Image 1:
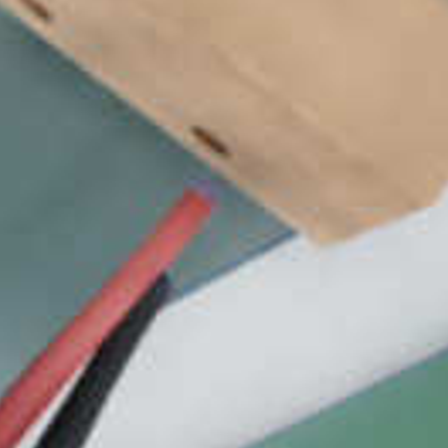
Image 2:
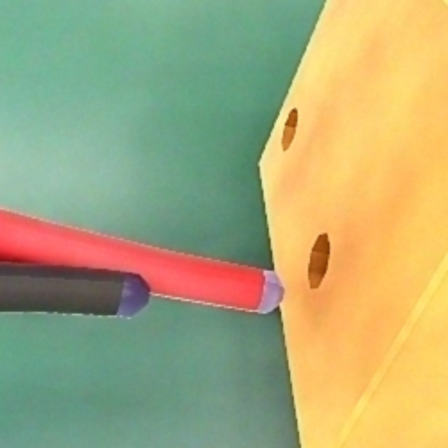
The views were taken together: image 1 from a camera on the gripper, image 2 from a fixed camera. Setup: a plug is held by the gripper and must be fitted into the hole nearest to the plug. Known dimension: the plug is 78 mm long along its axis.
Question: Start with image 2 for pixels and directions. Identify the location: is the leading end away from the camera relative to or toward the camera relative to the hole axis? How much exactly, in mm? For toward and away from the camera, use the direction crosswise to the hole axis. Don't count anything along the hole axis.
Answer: 1 mm toward

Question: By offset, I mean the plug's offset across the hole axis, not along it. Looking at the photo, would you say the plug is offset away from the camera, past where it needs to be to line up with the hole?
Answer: No

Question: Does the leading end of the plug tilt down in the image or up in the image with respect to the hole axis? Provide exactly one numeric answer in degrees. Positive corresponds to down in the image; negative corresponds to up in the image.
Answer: -1

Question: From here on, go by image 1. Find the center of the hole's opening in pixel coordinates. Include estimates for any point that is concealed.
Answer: x=211, y=142

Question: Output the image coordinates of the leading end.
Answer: x=212, y=182

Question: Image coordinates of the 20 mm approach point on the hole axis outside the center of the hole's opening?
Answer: x=128, y=249

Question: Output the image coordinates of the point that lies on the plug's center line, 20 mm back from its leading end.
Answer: x=132, y=290

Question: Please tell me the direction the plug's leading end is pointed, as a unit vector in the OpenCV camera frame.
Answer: [0.59, -0.78, 0.21]

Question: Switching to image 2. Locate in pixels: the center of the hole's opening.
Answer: x=318, y=260

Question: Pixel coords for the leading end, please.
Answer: x=282, y=294

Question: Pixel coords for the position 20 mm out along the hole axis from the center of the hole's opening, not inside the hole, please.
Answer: x=152, y=229

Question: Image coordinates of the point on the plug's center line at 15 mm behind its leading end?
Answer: x=152, y=276

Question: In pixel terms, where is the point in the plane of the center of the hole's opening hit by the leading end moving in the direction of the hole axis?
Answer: x=313, y=299

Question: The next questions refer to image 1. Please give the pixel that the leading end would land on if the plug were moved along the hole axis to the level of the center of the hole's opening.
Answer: x=228, y=161

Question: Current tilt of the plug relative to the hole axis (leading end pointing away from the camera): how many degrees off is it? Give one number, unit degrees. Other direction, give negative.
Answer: -1

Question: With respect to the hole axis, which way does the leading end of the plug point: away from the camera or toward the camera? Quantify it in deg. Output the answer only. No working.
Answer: 1° toward

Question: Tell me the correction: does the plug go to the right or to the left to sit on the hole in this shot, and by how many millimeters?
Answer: To the left, 4 millimeters

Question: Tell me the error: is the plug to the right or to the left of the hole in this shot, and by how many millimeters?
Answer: To the right, 4 millimeters
